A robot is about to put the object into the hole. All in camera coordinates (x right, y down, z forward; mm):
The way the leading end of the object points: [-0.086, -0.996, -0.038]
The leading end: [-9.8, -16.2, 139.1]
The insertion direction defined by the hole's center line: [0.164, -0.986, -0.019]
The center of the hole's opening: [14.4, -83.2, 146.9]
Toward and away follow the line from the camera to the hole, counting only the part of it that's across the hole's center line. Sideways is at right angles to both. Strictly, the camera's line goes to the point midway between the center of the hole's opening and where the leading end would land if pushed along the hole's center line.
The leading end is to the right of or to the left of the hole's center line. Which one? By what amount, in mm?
13.2 mm left
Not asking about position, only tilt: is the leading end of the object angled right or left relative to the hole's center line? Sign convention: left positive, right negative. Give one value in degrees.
14.5
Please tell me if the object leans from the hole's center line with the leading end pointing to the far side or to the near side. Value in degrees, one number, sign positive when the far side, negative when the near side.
-0.6
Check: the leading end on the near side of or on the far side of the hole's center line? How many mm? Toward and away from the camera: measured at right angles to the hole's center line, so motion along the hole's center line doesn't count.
8.5 mm to the near side
